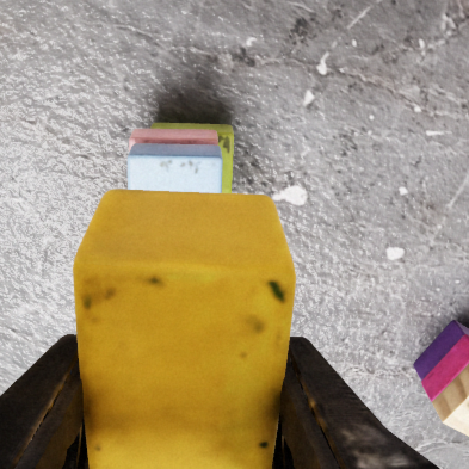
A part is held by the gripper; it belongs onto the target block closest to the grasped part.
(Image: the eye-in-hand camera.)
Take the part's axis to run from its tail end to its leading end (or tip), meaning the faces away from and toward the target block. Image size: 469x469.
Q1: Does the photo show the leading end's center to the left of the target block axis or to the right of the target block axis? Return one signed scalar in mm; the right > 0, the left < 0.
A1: 4
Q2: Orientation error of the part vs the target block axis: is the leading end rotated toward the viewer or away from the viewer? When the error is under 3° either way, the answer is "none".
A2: none
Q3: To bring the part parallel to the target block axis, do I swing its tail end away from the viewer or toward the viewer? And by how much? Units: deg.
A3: 0°
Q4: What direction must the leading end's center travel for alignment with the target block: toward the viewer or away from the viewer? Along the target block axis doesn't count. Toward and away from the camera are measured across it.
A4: away
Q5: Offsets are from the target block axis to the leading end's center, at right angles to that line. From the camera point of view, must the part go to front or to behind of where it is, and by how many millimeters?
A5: To behind, 17 mm
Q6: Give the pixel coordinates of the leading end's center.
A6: (184, 335)
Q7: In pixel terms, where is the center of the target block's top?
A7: (173, 249)
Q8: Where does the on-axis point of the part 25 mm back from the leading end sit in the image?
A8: (180, 423)
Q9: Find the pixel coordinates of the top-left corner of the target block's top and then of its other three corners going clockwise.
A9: (126, 154), (223, 156), (216, 331), (130, 329)
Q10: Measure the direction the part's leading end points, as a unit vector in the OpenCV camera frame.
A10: [-0.01, -0.23, 0.97]
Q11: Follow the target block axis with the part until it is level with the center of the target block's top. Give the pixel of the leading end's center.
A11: (190, 200)
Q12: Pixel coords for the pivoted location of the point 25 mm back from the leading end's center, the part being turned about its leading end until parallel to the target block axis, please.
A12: (181, 423)
